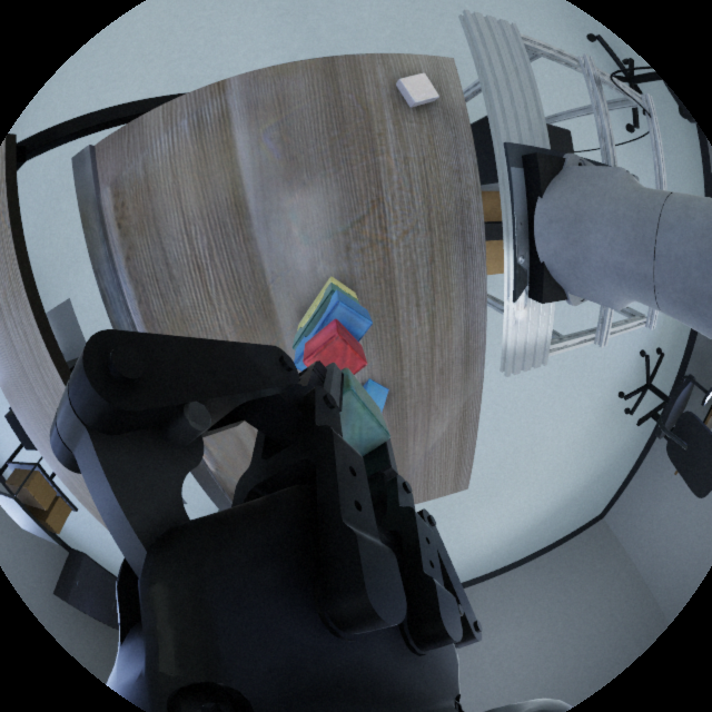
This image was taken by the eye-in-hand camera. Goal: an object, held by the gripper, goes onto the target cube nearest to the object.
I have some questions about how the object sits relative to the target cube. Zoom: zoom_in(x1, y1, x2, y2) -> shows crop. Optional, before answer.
zoom_in(240, 310, 440, 510)
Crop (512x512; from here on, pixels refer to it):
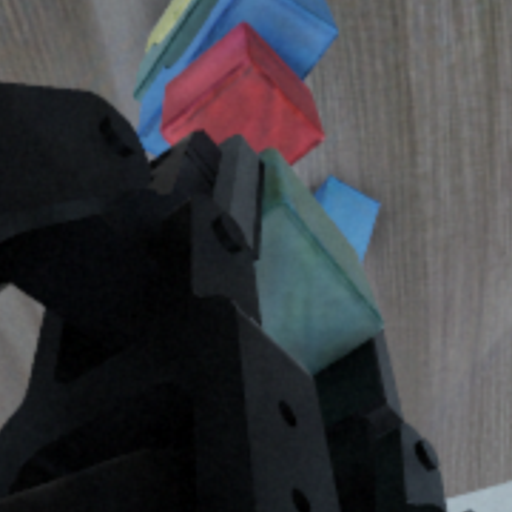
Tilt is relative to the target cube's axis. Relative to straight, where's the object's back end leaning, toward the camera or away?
It's leaning toward the camera.
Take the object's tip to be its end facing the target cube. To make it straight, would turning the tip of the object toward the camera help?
Yes
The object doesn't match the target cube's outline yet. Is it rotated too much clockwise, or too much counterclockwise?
It's rotated too much clockwise.
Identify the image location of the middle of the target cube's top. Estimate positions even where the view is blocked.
(243, 138)
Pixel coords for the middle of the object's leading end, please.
(253, 244)
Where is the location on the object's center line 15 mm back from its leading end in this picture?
(257, 280)
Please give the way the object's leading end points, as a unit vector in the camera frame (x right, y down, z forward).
[-0.10, -0.26, 0.96]
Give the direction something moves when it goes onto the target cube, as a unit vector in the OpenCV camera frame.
[-0.12, -0.44, 0.89]
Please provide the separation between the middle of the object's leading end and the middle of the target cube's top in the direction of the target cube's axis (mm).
40.7
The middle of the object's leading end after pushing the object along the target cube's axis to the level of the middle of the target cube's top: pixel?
(242, 144)
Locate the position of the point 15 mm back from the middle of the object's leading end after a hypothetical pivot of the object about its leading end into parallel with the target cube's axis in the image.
(259, 294)
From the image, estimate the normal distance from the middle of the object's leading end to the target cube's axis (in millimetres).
1.7
